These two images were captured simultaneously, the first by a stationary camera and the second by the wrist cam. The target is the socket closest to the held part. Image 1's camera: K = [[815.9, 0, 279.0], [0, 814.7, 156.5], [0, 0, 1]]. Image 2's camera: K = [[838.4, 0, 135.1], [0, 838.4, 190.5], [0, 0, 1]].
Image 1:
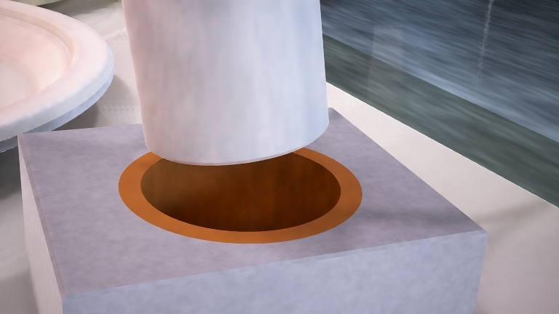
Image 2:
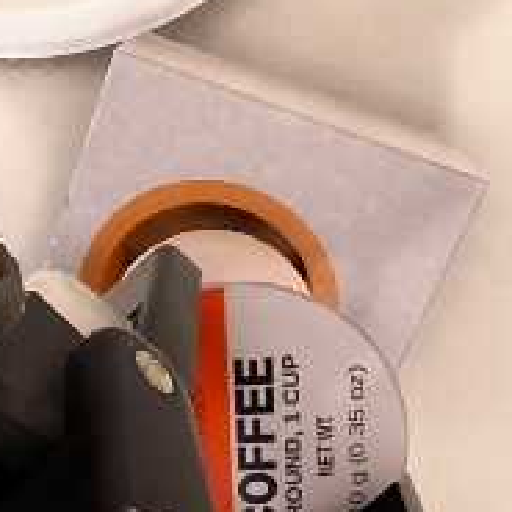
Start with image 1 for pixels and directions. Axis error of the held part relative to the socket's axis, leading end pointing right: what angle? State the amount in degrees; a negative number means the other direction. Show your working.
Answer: Leading end at (237,133)
20 mm back along its center line: (226,39)
If it were straight, that would be at (241,40)
The difference has a component of 15.1 px left
At about 5.02 px/mm, that's 15.1 / 5.02 = 3.0 mm
Its back end leans asin(3.0 / 20) = 9° that way, so its leading end points right
=> +9
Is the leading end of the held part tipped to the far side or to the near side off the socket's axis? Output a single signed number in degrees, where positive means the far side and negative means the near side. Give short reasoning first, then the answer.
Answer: If it were straight, the held part would be seen about 68° from end-on
It's seen about 71° from end-on
Its back end leans 71 - 68 = 3° to the far side, so its leading end points to the near side
=> -3
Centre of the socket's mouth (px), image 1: (241,183)
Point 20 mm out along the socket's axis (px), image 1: (245,94)
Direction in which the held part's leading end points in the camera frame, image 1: [0.10, 0.93, 0.35]
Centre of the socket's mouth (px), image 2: (205,305)
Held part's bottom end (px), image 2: (210,328)
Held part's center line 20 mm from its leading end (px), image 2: (219,372)
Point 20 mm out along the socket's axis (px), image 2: (196,351)
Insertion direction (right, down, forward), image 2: [0.15, -0.27, 0.95]
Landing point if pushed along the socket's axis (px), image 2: (213,305)
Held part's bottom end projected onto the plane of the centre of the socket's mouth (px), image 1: (235,180)
